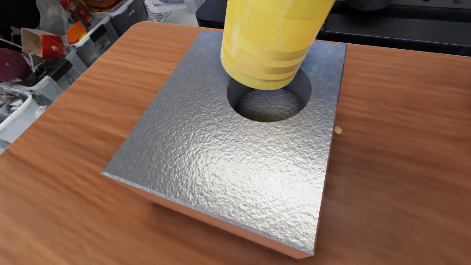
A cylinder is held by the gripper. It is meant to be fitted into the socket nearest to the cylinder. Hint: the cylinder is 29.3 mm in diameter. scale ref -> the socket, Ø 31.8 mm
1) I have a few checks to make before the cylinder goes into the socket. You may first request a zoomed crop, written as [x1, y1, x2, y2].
[160, 0, 350, 190]
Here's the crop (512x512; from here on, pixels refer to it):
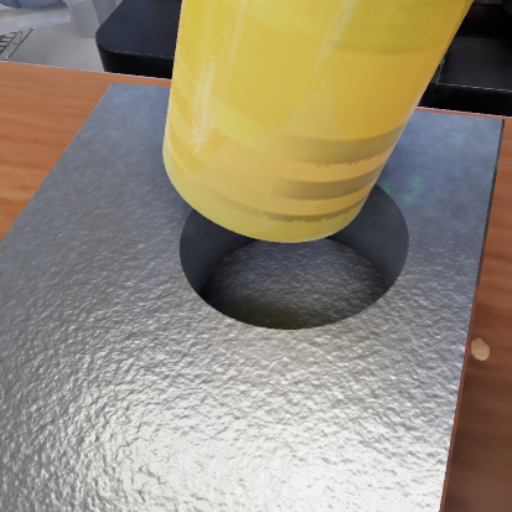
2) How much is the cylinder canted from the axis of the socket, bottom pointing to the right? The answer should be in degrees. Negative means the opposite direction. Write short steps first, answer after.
Bottom at [264, 168]
20 mm back along its center line: [310, 25]
If it were straight, that would be at [257, 24]
The difference has a component of 54.2 px to the right
At about 9.02 px/mm, that's 54.2 / 9.02 = 6.0 mm
Its upper end leans asin(6.0 / 20) = 17° that way, so its bottom points to the left
Final answer: -17
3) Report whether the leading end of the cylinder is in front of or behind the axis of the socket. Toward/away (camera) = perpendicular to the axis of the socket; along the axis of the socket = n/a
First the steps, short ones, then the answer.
Bottom at [264, 168], socket at [290, 236]
Gap along the axis ≈ 5.2 mm
Pushed straight in, it lands at [266, 196]
Its miss has a component of 42.1 px away from the viewer
Scale that way ≈ 4.93 px/mm
Offset = 42.1 / 4.93 = 8.5 mm
Final answer: Behind
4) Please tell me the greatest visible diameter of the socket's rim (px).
229
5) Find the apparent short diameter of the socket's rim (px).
167
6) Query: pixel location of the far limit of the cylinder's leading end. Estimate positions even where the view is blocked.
[263, 106]
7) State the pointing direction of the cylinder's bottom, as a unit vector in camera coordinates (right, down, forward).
[-0.17, 0.52, 0.83]
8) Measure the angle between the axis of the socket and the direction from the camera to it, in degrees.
44
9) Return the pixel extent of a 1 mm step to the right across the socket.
7.2
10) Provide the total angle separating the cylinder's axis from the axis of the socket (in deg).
18
